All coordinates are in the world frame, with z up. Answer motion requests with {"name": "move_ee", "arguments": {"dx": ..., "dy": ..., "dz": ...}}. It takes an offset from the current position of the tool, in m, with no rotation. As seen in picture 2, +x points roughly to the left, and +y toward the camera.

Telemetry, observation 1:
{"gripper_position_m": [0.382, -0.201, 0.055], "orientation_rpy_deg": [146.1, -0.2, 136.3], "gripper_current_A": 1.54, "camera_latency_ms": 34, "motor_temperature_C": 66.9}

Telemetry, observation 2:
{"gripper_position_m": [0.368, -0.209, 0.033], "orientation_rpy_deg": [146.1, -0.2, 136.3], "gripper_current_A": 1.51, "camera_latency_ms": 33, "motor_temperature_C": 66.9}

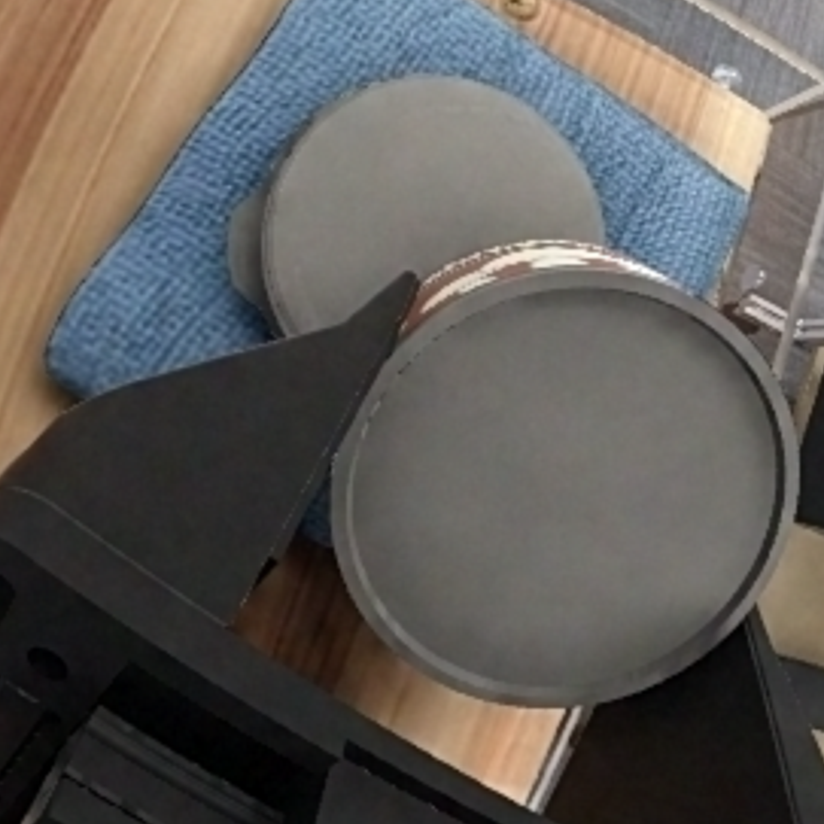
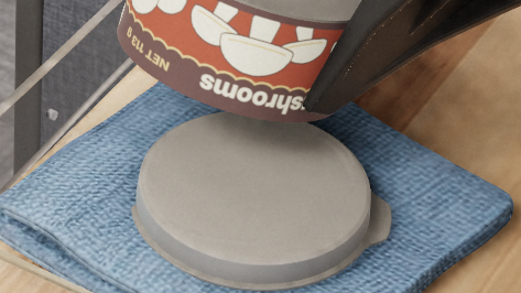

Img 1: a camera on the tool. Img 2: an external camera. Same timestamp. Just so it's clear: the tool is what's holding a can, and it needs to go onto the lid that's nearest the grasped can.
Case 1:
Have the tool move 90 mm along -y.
{"name": "move_ee", "arguments": {"dx": 0.000, "dy": -0.090, "dz": 0.000}}

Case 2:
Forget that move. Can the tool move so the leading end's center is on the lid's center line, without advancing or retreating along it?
{"name": "move_ee", "arguments": {"dx": -0.008, "dy": 0.034, "dz": 0.000}}

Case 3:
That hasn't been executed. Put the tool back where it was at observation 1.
{"name": "move_ee", "arguments": {"dx": 0.014, "dy": 0.008, "dz": 0.022}}

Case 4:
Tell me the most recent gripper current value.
1.51 A
